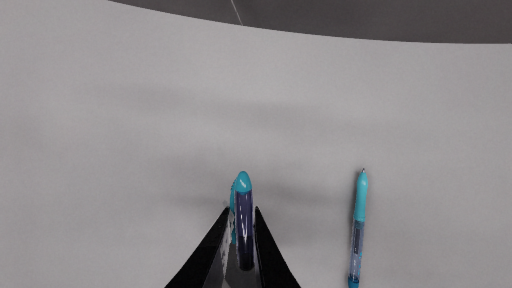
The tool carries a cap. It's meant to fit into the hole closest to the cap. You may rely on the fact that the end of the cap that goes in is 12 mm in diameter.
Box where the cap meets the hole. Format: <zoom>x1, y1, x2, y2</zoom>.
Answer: <zoom>180, 178, 290, 288</zoom>
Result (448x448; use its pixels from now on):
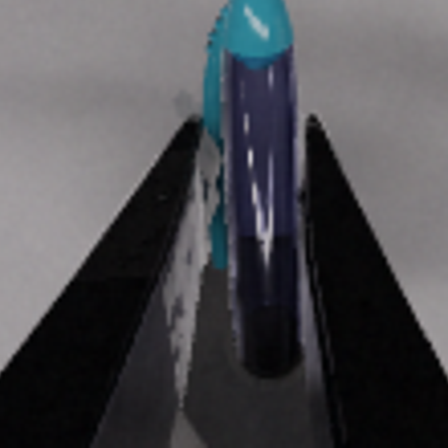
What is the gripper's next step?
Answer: Tilt the cap's back end 4° to the near side, pivoting on its leading end. Move the cap 2.5 mm to the far side. Then guide it straight in.
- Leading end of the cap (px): [268, 337]
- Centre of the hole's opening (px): [271, 339]
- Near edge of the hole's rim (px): [271, 379]
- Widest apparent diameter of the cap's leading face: 72 px
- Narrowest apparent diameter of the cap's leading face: 67 px
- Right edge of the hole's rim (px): [307, 337]
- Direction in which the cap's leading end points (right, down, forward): [0.01, 0.97, 0.23]
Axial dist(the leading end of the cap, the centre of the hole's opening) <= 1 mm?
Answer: No
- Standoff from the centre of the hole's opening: 4.1 mm
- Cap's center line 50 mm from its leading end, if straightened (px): [266, 89]
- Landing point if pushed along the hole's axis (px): [268, 354]
